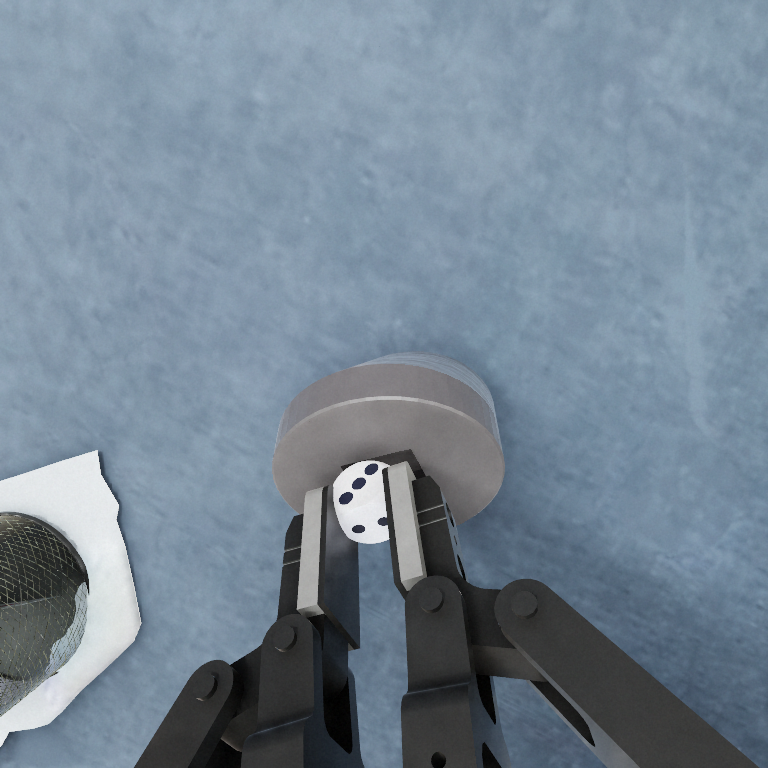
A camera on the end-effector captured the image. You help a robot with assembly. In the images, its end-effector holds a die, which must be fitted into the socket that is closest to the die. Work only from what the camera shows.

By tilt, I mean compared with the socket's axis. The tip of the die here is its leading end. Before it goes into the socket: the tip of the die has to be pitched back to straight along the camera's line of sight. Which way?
Toward the lens
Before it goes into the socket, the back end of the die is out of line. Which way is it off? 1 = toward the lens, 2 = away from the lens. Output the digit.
1
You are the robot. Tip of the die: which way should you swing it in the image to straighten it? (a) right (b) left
a
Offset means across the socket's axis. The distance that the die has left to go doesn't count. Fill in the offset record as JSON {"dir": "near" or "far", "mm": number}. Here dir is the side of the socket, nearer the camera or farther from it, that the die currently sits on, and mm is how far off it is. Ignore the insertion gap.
{"dir": "near", "mm": 6.3}
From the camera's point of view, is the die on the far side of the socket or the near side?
The near side
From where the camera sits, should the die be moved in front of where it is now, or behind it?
behind
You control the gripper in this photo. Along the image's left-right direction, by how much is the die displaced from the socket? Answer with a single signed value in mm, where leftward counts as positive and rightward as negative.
+5.7 mm
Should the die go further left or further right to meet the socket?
right
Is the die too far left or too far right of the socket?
left
